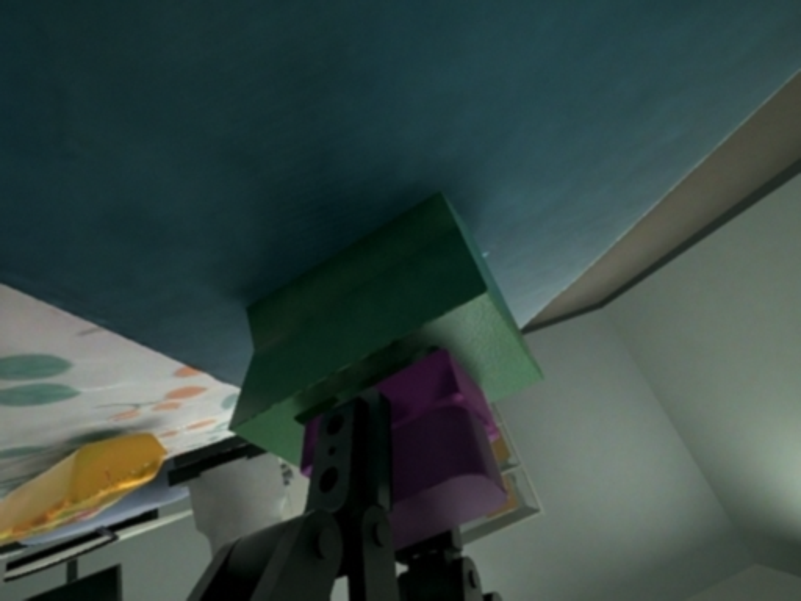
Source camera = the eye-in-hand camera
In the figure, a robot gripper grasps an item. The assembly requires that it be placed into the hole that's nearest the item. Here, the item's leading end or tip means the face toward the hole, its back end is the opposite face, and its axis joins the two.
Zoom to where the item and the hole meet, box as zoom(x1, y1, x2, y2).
zoom(150, 181, 570, 601)
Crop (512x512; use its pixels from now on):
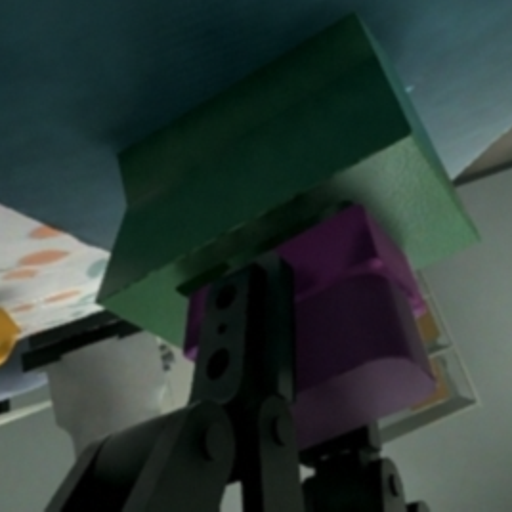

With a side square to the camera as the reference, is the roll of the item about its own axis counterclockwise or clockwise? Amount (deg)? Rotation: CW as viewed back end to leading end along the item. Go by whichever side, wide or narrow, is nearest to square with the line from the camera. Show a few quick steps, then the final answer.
Across its leading end, its midline runs from (220, 318) to (385, 231)
Square to the camera, that would run from (196, 291) to (396, 263)
So it's rolled about 30° counterclockwise
So: counterclockwise, 30 degrees

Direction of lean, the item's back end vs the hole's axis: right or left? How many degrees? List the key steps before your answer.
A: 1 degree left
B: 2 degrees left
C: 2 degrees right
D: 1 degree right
Leading end at (298, 277)
30 mm back along its center line: (309, 372)
If it were straight, that would be at (306, 374)
The difference has a component of 3.6 px right
At about 3.83 px/mm, that's 3.6 / 3.83 = 0.9 mm
Its back end leans asin(0.9 / 30) = 2° that way, so its leading end points left
So: C

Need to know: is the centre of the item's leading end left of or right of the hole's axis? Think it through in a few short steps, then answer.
Leading end at (298, 277), hole at (287, 273)
Gap along the axis ≈ 2.3 mm
Pushed straight in, it lands at (297, 271)
Its miss has a component of 10.7 px right
Scale that way ≈ 3.12 px/mm
Offset = 10.7 / 3.12 = 3.4 mm
So: right

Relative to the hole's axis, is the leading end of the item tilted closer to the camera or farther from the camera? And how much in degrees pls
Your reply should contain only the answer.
farther, 1 degree
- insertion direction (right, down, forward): [-0.08, -0.61, 0.79]
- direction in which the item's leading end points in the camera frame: [-0.11, -0.59, 0.80]
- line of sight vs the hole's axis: 54 degrees
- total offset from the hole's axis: 3.5 mm
